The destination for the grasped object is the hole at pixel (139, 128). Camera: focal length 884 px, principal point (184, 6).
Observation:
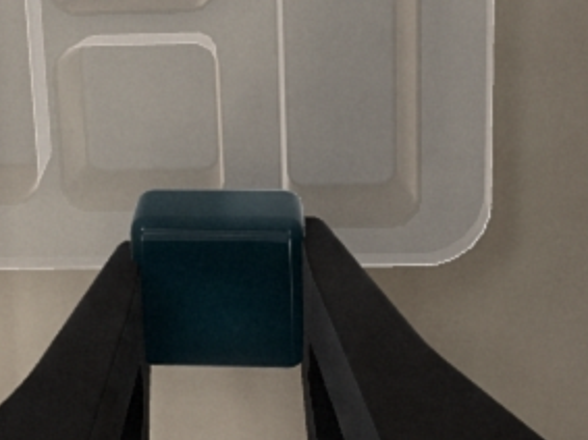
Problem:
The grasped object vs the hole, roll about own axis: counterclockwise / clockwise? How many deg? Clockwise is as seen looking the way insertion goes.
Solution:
1° clockwise
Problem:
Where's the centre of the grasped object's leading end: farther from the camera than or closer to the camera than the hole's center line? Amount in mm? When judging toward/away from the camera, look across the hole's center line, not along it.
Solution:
11 mm farther
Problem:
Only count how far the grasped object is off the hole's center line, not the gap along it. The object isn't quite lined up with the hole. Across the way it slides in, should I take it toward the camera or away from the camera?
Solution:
toward
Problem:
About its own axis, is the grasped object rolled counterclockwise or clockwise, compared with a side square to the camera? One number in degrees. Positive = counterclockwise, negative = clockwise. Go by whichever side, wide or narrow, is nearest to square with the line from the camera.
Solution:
6
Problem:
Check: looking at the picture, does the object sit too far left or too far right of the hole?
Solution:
Too far right
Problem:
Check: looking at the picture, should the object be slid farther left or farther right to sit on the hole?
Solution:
Farther left
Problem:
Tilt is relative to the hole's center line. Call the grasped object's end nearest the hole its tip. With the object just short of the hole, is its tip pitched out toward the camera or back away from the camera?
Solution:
Out toward the camera
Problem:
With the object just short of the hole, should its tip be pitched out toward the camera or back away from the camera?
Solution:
Back away from the camera
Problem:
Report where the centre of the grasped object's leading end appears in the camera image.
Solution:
(221, 254)
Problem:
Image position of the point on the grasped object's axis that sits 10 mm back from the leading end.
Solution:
(217, 302)
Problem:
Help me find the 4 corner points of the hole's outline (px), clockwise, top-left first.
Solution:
(52, 46), (218, 41), (225, 208), (64, 210)
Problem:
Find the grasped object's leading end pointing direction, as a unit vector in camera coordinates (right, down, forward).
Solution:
[0.09, -0.30, 0.95]
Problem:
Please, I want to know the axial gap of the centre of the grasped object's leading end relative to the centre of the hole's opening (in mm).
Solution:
8
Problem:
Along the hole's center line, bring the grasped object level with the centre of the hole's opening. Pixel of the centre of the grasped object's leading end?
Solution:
(223, 227)
